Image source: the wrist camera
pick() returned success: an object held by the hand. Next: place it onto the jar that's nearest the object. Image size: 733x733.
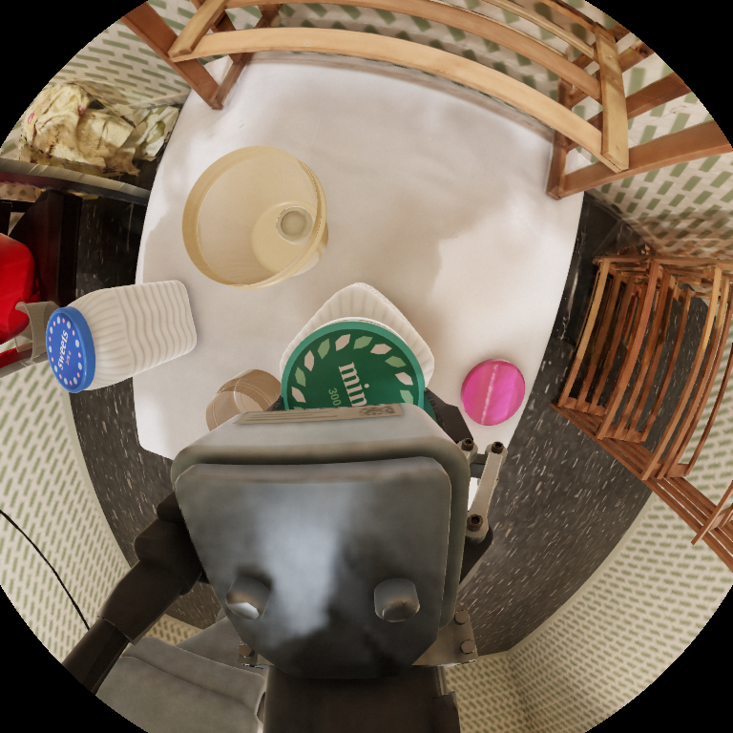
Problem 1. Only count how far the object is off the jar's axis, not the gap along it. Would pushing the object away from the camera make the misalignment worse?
Yes
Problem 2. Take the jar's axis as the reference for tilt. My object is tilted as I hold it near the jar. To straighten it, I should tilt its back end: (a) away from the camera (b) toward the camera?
a
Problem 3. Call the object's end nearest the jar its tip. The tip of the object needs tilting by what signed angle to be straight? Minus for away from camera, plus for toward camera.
+5°
